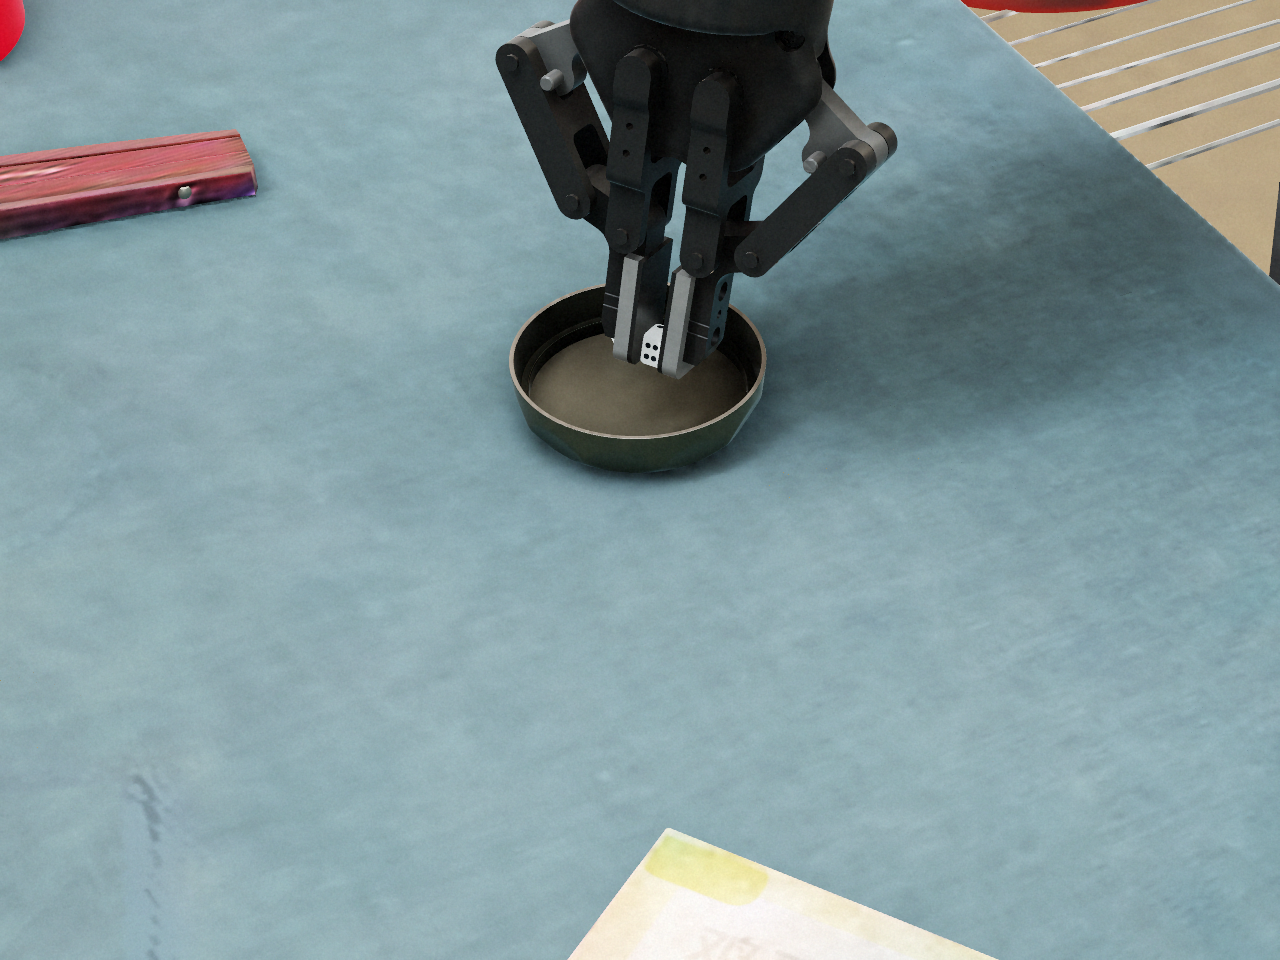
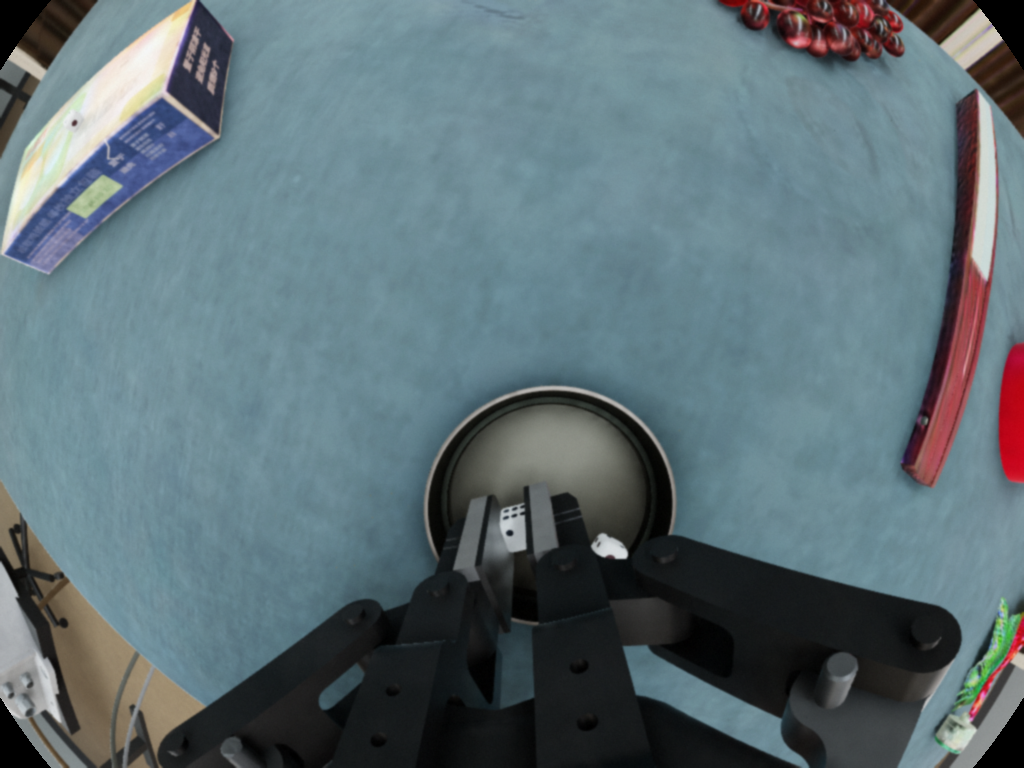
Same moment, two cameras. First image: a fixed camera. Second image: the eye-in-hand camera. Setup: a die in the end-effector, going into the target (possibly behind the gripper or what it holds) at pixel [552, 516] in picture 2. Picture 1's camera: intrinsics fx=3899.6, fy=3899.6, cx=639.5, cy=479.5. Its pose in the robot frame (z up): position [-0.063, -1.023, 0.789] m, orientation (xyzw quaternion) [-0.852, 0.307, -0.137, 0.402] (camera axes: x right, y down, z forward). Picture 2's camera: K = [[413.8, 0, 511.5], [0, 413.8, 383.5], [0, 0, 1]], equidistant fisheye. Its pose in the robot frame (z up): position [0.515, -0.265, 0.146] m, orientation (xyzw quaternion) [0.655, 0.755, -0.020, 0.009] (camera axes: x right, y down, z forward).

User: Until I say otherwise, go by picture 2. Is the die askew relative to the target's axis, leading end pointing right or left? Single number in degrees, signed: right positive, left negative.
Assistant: 0

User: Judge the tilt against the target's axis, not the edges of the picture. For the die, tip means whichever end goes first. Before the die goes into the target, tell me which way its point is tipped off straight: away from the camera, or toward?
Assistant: Toward

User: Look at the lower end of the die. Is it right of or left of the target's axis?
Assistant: left

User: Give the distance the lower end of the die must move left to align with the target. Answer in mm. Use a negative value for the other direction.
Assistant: -10.0

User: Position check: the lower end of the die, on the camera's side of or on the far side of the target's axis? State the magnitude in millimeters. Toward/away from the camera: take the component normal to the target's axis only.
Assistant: camera's side, 1.3 mm

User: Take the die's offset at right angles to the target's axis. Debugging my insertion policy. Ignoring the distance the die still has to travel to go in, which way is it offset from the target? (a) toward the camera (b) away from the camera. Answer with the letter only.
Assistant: a
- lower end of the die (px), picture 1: (659, 362)
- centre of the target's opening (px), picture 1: (637, 357)
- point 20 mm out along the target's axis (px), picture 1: (636, 307)
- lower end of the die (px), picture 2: (520, 517)
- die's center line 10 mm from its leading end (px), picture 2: (520, 535)
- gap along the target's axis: 3.6 mm
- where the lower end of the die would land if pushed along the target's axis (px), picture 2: (520, 514)
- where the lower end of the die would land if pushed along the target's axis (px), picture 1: (659, 371)

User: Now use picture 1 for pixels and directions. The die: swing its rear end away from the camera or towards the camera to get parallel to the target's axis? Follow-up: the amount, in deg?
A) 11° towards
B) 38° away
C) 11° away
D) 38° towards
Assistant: A

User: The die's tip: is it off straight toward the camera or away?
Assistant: Toward, by 11°.
